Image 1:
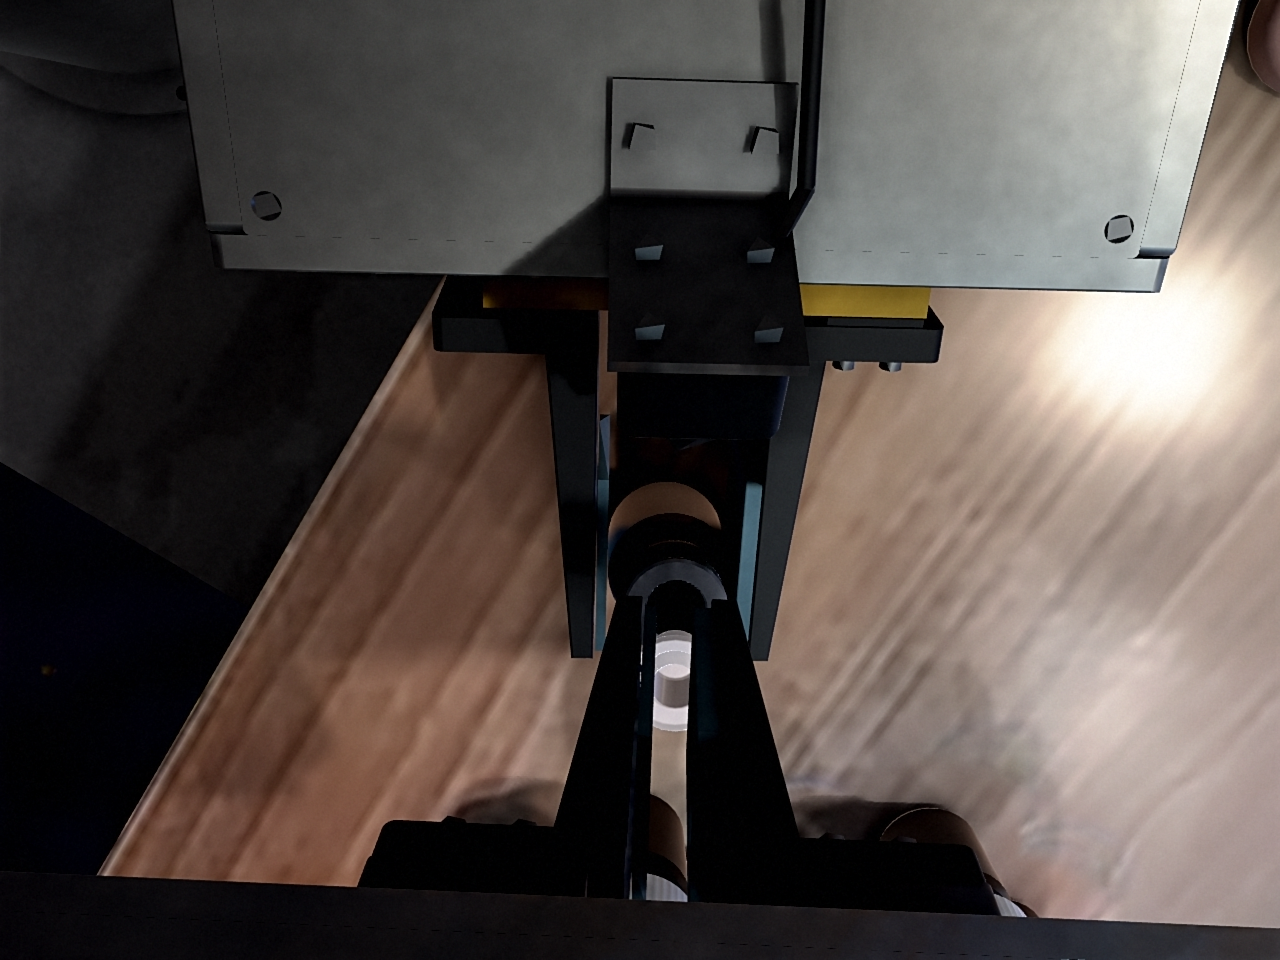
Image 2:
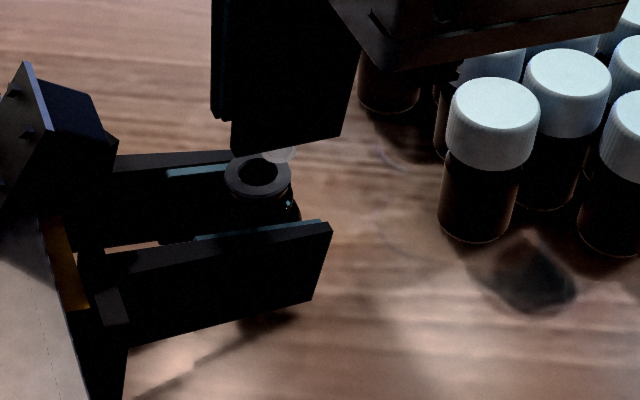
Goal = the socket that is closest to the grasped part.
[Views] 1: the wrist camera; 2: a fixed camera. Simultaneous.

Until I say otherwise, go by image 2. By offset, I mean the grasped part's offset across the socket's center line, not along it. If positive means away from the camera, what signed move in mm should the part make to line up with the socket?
-2.0 mm
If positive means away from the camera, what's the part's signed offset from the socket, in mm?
+2.0 mm
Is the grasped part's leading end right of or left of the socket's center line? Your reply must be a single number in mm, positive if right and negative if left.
6.0
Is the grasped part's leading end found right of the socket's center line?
yes
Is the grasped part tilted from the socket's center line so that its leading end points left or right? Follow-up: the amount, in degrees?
left, 2°
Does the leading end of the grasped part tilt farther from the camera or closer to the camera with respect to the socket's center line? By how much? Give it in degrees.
farther, 3°
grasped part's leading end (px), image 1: [675, 655]
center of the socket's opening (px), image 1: [676, 609]
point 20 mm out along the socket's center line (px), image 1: [682, 654]
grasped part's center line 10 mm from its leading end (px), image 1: [675, 680]
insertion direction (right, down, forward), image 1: [-0.02, -0.26, 0.97]
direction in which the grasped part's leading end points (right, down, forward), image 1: [0.03, -0.28, 0.96]
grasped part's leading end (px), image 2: [278, 150]
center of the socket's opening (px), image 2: [257, 172]
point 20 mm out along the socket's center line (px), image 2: [254, 118]
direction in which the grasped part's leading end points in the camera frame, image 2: [-0.06, 0.66, 0.75]
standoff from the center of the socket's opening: 6.0 mm
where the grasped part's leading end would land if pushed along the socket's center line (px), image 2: [278, 166]
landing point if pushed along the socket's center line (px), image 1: [673, 642]
